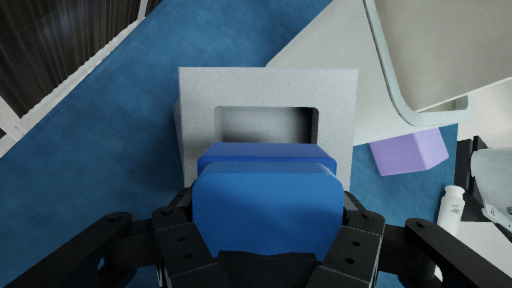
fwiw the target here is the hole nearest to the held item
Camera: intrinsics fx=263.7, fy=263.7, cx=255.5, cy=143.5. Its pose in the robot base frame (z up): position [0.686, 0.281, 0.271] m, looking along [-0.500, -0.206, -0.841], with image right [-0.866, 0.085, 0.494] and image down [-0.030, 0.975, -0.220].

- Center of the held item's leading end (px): (264, 194)
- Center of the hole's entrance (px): (264, 157)
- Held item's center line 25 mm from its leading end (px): (265, 212)
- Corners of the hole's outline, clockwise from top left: (213, 105), (319, 107), (313, 206), (215, 202)
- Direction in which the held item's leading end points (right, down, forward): [0.01, -0.19, 0.98]
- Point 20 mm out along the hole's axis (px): (263, 166)
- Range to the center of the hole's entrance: 17.7 cm
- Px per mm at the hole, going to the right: 1.5
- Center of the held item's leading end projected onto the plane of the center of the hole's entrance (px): (265, 184)

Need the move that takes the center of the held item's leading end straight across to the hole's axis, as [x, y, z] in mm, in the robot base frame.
[2.9, -17.2, 7.0]

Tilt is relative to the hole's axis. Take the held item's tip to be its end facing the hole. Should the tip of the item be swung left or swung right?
It should be swung right.

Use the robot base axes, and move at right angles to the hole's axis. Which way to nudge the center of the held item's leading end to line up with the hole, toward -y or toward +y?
-y

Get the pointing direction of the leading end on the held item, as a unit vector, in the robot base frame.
[-0.50, -0.38, -0.78]

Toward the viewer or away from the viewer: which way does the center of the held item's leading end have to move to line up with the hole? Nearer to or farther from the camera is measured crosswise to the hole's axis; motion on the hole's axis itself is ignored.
Toward

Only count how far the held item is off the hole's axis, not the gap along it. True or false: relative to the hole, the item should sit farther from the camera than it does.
False

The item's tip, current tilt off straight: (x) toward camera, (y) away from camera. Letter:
y

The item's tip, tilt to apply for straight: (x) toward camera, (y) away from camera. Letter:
x
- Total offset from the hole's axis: 18.8 mm
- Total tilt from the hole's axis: 4°
